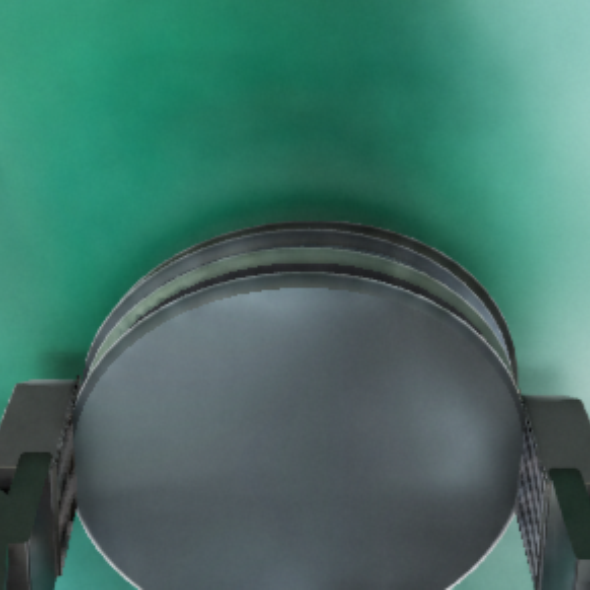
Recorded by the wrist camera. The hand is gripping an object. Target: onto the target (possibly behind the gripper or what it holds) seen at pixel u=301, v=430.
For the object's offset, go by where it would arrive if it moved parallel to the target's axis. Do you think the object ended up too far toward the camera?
Yes

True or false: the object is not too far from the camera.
True

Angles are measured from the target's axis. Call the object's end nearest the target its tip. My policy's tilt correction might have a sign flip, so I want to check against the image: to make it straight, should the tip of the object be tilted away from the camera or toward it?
The tip should be tilted toward the camera.
